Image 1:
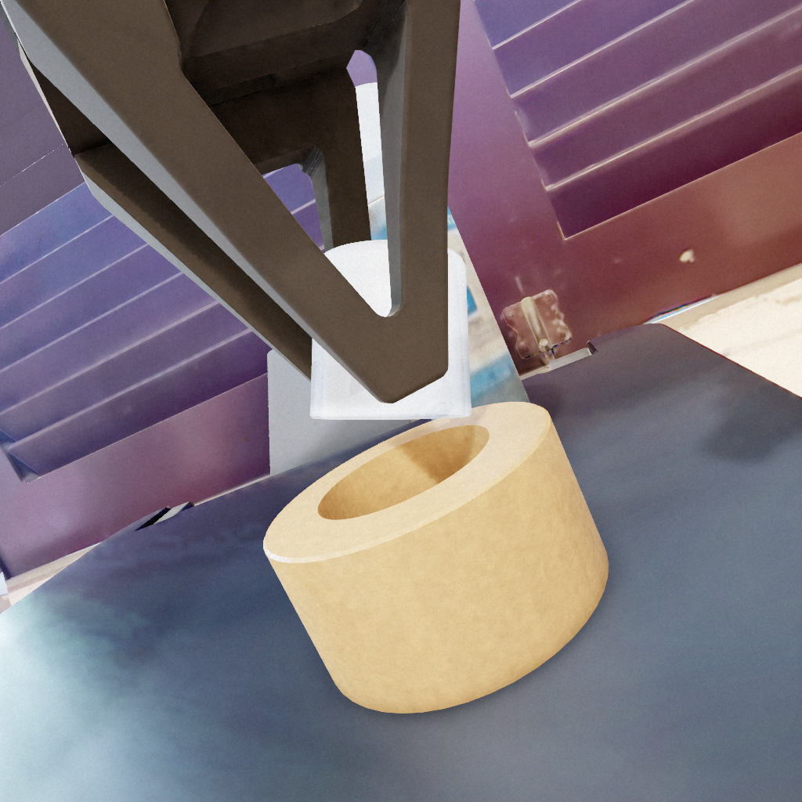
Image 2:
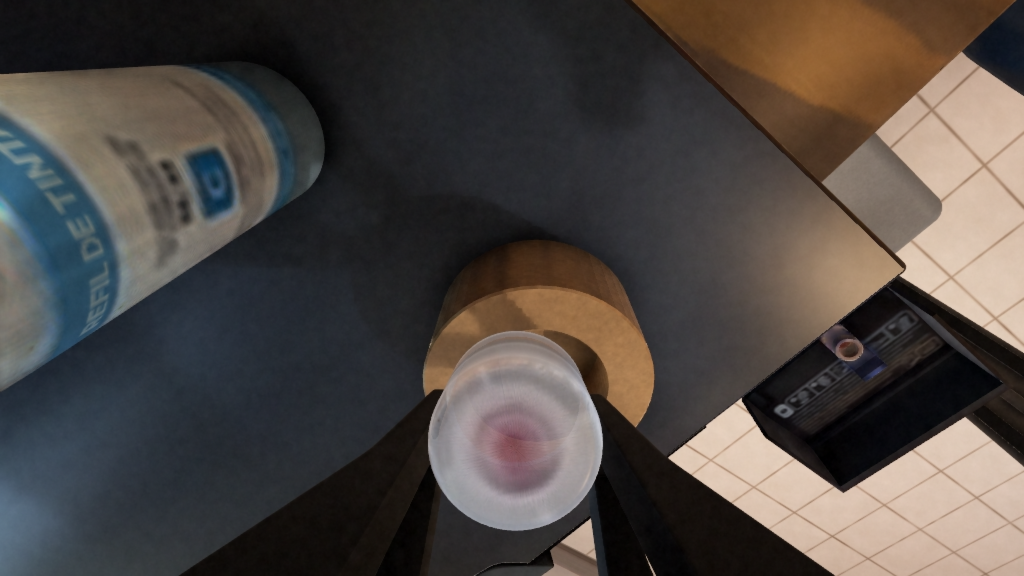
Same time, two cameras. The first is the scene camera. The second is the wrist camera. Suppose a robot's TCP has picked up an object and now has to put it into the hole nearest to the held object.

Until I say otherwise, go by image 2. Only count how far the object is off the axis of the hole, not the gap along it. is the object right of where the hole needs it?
no

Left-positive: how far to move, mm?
-5.7 mm

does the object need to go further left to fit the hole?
no

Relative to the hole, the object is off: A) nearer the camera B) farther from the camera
A

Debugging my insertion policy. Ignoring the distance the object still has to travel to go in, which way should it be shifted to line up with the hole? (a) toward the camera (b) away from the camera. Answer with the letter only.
b

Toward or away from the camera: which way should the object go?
Away from the camera

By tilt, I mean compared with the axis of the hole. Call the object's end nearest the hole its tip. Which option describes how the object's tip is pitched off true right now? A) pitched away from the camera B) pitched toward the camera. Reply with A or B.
A

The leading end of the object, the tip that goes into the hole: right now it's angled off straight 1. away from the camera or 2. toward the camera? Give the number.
1
